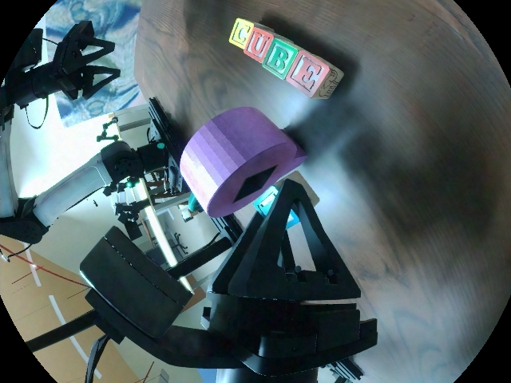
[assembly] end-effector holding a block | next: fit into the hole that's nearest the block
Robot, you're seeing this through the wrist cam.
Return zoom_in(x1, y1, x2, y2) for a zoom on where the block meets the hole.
zoom_in(210, 140, 320, 250)
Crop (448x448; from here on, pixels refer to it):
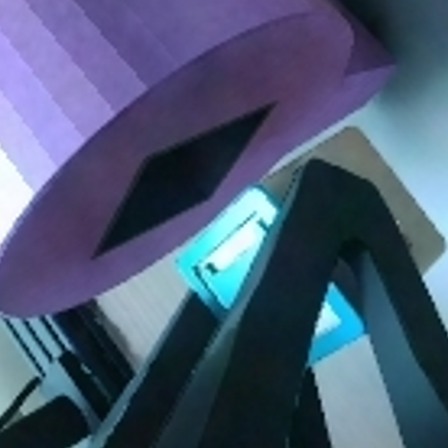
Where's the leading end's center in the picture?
(262, 190)
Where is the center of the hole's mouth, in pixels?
(182, 181)
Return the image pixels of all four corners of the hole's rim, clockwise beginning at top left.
(149, 160), (269, 107), (207, 197), (98, 253)
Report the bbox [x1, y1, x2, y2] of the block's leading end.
[170, 119, 353, 260]
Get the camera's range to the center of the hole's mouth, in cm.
14.9 cm
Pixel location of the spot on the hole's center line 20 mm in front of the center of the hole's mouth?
(247, 261)
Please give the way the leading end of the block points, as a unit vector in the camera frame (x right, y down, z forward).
[-0.60, -0.79, 0.13]
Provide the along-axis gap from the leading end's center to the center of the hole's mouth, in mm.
12 mm
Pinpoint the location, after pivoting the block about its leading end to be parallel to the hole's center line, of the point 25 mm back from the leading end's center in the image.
(350, 296)
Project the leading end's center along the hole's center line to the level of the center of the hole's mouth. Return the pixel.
(220, 140)
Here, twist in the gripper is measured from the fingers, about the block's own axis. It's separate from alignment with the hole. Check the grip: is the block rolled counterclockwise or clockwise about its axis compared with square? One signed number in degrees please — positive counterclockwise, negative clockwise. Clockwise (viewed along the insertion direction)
-1.3
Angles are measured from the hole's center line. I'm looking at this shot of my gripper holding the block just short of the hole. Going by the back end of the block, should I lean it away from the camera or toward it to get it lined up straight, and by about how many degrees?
Toward the camera, 7.5°
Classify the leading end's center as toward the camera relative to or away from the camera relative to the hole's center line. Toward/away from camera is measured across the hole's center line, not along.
Toward
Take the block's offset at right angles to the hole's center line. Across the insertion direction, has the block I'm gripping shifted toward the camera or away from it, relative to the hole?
It has shifted toward the camera.
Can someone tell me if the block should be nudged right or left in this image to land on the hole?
It should be nudged left.
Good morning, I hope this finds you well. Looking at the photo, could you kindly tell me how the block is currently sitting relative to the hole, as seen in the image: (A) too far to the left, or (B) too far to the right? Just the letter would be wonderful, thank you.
B
